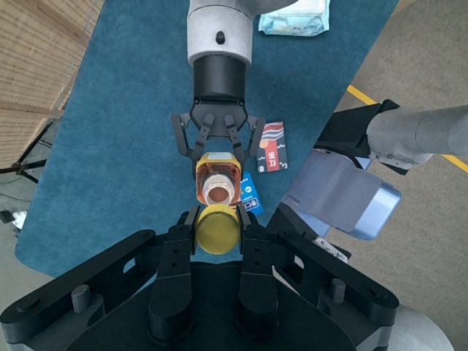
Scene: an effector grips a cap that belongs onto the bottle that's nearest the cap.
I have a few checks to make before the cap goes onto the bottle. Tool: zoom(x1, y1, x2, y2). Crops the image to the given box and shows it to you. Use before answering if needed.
zoom(170, 150, 280, 260)
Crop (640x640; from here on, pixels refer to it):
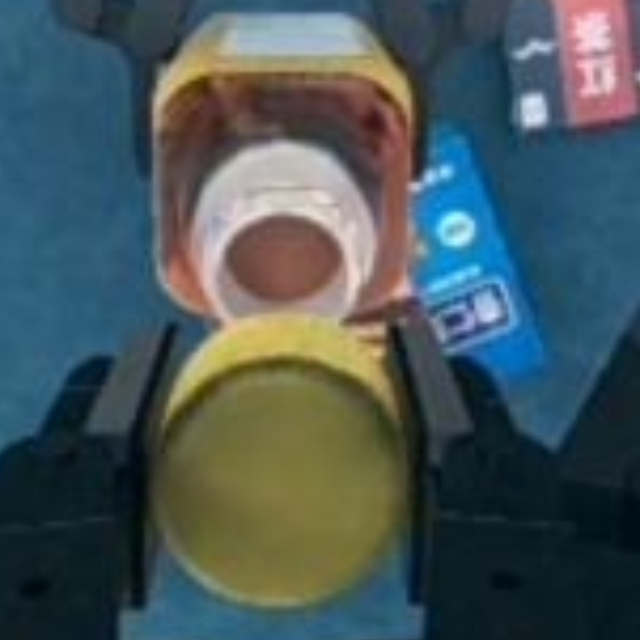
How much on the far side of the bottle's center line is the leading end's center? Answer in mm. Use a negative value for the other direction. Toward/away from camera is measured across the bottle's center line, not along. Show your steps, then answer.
Leading end at [282, 420], bottle at [283, 277]
Gap along the axis ≈ 32.2 mm
Pushed straight on, it lands at [283, 332]
Its miss has a component of 55.1 px away from the camera
Scale that way ≈ 5.78 px/mm
Offset = 55.1 / 5.78 = 9.5 mm
So: 9.5
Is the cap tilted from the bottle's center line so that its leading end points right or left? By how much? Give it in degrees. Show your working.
Leading end at [282, 420]
20 mm back along its center line: [280, 485]
If it were straight, that would be at [281, 496]
The difference has a component of 1.4 px left
At about 8.52 px/mm, that's 1.4 / 8.52 = 0.2 mm
Its tail end leans asin(0.2 / 20) = 1° that way, so its leading end points right
So: Right, 1 degree
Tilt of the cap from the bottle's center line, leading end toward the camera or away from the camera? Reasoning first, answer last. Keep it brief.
Leading end at [282, 420]
20 mm back along its center line: [280, 485]
If it were straight, that would be at [281, 496]
The difference has a component of 10.1 px toward the camera
At about 7.78 px/mm, that's 10.1 / 7.78 = 1.3 mm
Its tail end leans asin(1.3 / 20) = 4° that way, so its leading end points away from the camera
So: Away
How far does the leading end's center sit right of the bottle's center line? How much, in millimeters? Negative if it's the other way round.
0.1
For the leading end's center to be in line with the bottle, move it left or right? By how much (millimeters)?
Left, 0.1 mm
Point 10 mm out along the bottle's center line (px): [283, 298]
